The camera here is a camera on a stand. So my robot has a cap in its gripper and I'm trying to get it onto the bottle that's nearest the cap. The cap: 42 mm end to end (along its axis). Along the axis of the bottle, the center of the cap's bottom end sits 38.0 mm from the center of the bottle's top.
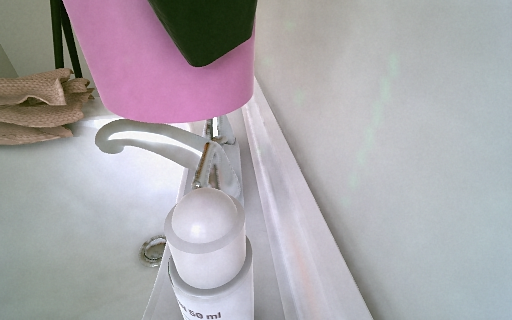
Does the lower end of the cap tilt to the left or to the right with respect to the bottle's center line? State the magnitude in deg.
0.4° left
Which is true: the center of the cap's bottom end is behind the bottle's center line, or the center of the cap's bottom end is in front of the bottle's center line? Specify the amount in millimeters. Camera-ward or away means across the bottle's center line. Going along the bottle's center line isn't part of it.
0.2 mm behind
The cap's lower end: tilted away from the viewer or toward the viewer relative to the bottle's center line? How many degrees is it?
4.1° away
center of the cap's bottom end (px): [183, 89]
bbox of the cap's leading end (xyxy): [102, 68, 253, 124]
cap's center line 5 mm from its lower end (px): [180, 69]
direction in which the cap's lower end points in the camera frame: [-0.04, 0.78, 0.62]
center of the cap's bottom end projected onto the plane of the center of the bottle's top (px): [201, 196]
